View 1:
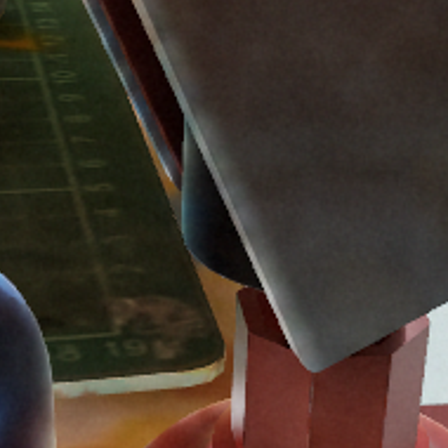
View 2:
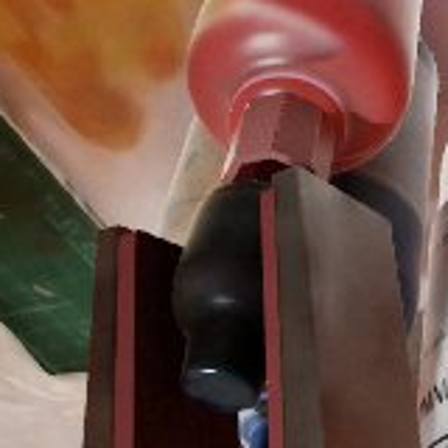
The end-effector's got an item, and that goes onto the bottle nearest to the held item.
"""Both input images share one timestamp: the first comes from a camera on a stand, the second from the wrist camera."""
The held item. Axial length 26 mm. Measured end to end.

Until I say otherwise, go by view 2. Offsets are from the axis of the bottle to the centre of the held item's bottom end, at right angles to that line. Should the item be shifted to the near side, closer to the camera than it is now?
Yes
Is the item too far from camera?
Yes
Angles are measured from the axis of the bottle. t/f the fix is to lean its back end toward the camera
true
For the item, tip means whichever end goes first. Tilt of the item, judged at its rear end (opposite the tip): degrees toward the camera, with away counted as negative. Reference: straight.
-2°
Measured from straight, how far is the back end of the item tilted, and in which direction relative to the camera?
2°, away from the camera
